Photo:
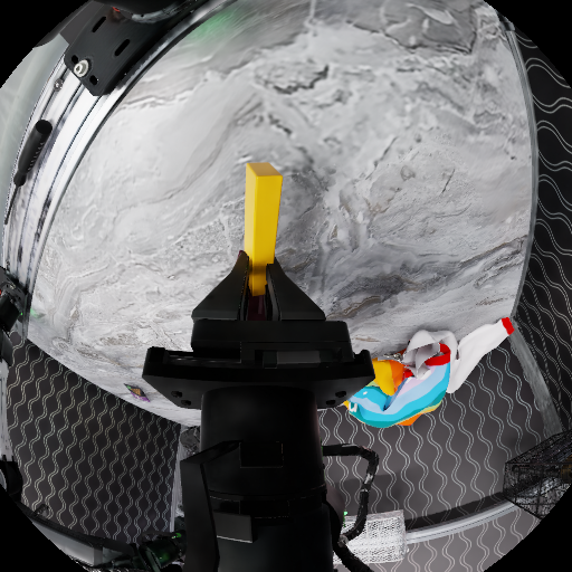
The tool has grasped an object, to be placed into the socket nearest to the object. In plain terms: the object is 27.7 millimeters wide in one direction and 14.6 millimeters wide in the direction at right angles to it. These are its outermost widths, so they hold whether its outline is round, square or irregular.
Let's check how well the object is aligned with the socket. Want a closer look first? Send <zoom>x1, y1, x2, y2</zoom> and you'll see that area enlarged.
<zoom>170, 180, 380, 390</zoom>
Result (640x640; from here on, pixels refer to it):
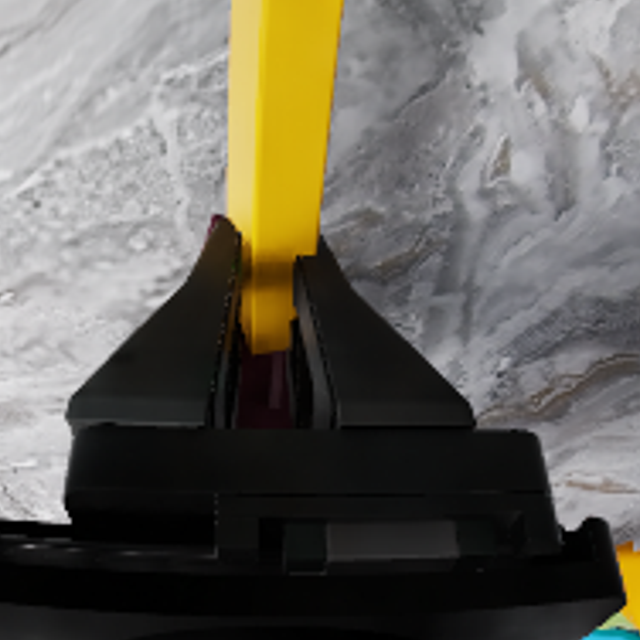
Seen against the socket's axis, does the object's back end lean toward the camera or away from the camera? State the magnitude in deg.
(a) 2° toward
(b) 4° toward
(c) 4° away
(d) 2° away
b
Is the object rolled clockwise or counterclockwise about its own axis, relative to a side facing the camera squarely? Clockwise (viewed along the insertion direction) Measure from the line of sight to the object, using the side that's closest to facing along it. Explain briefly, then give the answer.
Across its leading end, its midline runs from (238, 317) to (293, 309)
Square to the camera, that would run from (237, 312) to (295, 314)
So it's rolled about 16° counterclockwise
=> Counterclockwise
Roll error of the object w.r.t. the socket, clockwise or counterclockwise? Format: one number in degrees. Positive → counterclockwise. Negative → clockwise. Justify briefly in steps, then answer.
Across its leading end, its midline runs from (238, 317) to (293, 309)
Matched to the socket, that would run from (237, 311) to (295, 315)
So it's rolled about 18° counterclockwise
=> 18
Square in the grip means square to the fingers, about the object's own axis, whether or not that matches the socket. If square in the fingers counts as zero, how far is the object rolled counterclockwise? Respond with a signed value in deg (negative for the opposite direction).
15
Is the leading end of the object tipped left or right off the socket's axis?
Right
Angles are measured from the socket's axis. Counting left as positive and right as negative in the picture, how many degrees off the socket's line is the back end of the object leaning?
15°
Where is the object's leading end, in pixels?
(266, 313)
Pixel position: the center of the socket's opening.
(248, 353)
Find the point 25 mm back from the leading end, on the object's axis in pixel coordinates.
(269, 235)
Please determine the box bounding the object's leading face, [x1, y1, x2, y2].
[226, 274, 309, 357]
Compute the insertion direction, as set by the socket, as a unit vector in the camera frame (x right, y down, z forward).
[-0.37, 0.68, 0.64]
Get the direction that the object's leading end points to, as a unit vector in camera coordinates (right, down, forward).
[-0.11, 0.71, 0.70]
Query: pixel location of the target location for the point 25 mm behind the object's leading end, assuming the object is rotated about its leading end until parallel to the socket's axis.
(298, 239)
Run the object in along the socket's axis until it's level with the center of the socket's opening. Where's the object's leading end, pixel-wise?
(249, 352)
